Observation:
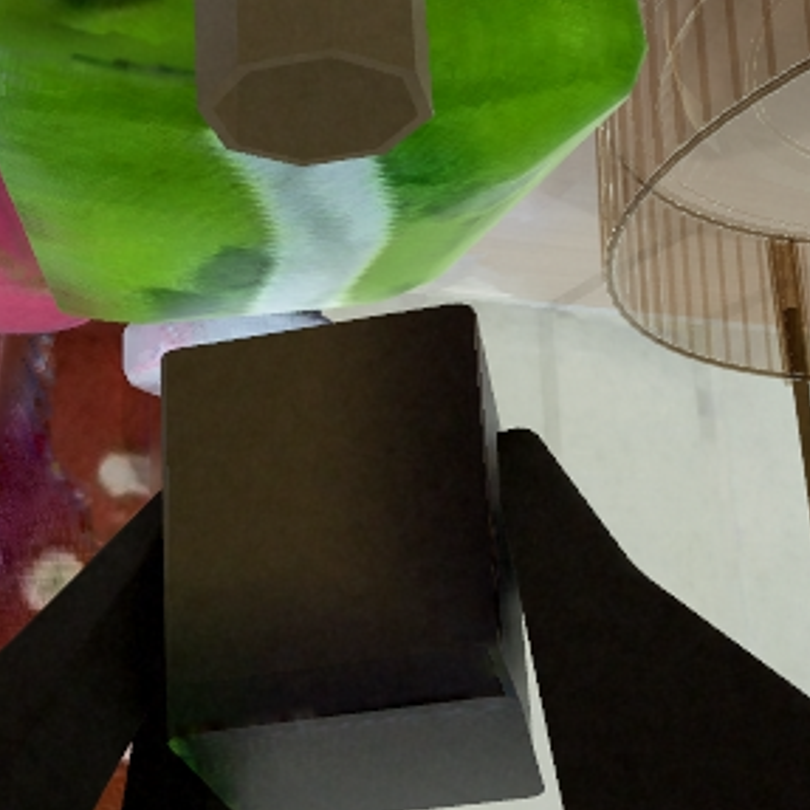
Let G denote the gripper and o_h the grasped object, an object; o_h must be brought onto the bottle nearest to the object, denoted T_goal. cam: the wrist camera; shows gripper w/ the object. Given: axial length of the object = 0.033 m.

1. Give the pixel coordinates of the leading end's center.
(348, 421)
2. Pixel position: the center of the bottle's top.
(316, 112)
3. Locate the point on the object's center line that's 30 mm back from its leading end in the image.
(367, 729)
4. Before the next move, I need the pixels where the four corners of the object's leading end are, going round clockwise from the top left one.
(153, 352), (473, 299), (511, 480), (249, 518)
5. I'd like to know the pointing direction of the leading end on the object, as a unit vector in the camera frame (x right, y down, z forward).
[-0.06, -0.86, 0.51]
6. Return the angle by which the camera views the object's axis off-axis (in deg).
58°
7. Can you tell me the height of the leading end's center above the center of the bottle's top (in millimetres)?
31.9 mm
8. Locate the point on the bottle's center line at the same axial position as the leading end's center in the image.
(331, 421)
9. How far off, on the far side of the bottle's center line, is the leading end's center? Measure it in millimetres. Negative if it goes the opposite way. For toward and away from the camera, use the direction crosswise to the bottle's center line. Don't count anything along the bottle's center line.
0.3
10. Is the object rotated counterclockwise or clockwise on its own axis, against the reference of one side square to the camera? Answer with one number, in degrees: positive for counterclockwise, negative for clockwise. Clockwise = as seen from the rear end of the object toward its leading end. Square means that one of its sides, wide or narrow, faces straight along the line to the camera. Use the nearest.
10
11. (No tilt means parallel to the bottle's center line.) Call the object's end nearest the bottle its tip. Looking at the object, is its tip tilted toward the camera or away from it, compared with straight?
away
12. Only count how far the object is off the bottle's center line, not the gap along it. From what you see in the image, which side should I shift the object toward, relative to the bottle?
The left
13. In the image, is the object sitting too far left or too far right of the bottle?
Right
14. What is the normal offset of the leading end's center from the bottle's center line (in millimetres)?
1.6 mm
